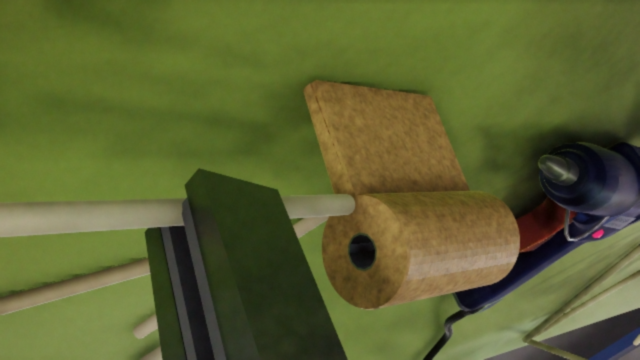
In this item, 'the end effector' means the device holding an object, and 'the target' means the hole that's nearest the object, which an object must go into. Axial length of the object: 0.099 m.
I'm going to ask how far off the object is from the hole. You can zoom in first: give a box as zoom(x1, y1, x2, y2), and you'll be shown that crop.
zoom(210, 90, 400, 280)
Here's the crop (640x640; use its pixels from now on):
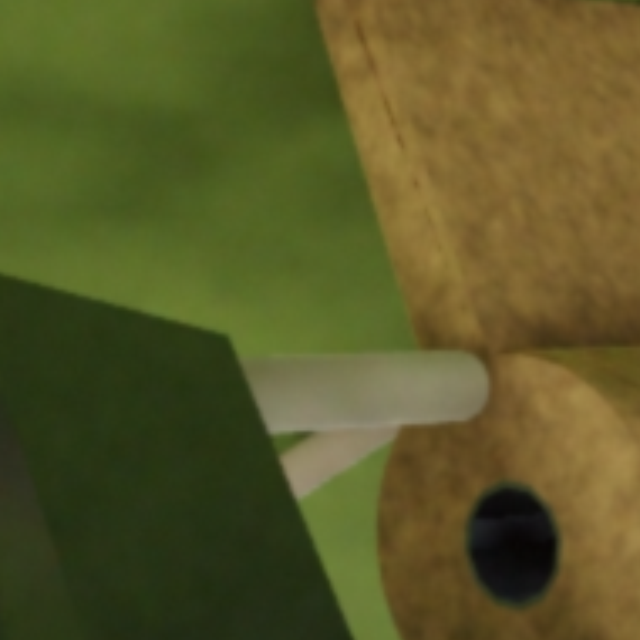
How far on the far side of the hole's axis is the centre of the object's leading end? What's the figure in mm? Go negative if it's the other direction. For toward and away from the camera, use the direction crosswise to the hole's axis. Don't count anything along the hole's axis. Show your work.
Leading end at (466, 385), hole at (512, 545)
Gap along the axis ≈ 1.7 mm
Pushed straight in, it lands at (485, 384)
Its miss has a component of 13.0 px away from the camera
Scale that way ≈ 12.27 px/mm
Offset = 13.0 / 12.27 = 1.1 mm
Final answer: 1.1
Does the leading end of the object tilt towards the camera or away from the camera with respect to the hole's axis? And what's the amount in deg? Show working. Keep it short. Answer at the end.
Leading end at (466, 385)
10 mm back along its center line: (363, 389)
If it were straight, that would be at (348, 390)
The difference has a component of 13.8 px towards the camera
At about 12.29 px/mm, that's 13.8 / 12.29 = 1.1 mm
Its back end leans asin(1.1 / 10) = 6° that way, so its leading end points away from the camera
Final answer: 6 deg away
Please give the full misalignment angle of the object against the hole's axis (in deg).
6
